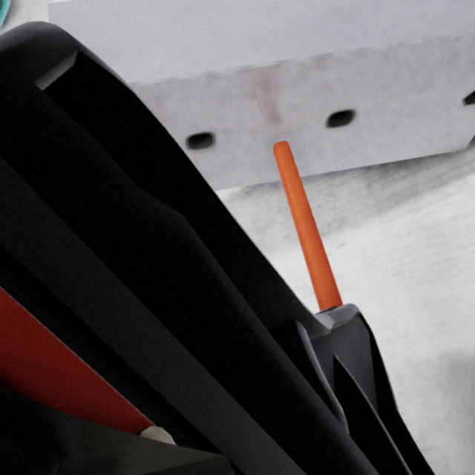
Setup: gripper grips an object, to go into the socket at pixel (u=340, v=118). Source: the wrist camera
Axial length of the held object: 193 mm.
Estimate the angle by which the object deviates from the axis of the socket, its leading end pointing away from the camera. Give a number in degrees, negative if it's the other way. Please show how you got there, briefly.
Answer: If it were straight, the object would be seen about 59° from end-on
It's seen about 65° from end-on
Its tail end leans 65 - 59 = 6° away from the camera, so its leading end points towards the camera
Answer: -6
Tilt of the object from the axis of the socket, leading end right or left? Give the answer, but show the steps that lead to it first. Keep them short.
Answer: Leading end at [279, 144]
30 mm back along its center line: [310, 241]
If it were straight, that would be at [303, 239]
The difference has a component of 5.2 px right
At about 3.77 px/mm, that's 5.2 / 3.77 = 1.4 mm
Its tail end leans asin(1.4 / 30) = 3° that way, so its leading end points left
Answer: left
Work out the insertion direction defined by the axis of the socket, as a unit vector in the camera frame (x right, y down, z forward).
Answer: [-0.18, -0.91, 0.38]
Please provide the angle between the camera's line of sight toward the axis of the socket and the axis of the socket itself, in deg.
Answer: 58°
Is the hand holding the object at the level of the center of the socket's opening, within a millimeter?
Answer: no
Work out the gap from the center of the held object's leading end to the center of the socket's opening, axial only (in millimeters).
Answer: 4.4 mm
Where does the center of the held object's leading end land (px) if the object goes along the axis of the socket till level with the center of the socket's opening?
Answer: [276, 131]
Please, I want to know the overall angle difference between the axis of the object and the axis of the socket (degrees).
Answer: 7°
